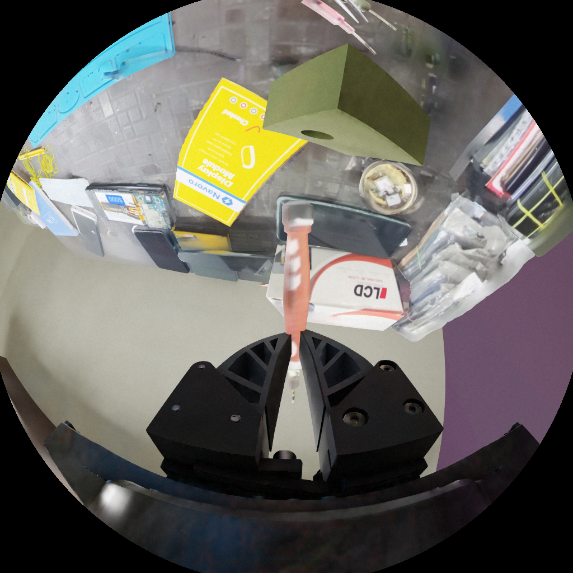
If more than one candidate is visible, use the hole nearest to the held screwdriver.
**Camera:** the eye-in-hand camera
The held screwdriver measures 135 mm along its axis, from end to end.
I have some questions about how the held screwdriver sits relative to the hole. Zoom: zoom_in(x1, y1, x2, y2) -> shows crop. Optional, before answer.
zoom_in(160, 50, 440, 330)
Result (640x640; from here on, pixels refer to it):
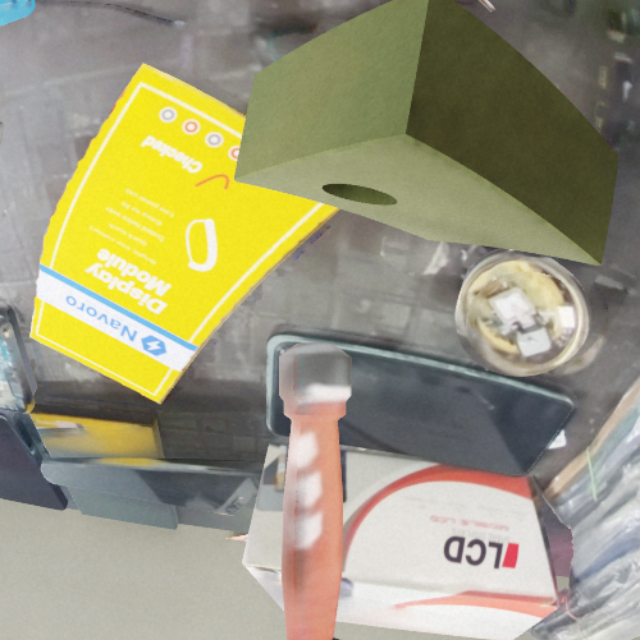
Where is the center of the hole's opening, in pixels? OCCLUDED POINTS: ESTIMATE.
(359, 194)
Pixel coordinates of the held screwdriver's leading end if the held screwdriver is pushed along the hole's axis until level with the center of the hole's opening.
(345, 187)
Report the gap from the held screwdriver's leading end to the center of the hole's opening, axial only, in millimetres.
34.7
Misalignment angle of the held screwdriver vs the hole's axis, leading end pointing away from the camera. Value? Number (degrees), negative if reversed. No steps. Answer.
11
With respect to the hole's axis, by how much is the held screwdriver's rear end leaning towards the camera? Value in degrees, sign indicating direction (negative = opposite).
11
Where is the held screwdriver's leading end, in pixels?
(315, 344)
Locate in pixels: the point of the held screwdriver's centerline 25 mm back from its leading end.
(313, 460)
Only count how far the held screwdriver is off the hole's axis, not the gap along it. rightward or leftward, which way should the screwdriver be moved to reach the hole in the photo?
rightward
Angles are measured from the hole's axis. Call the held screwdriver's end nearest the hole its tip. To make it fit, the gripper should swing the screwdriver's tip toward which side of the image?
Right
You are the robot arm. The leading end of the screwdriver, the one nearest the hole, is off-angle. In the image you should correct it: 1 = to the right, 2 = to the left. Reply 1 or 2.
1
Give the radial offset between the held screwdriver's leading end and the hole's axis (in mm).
4.9
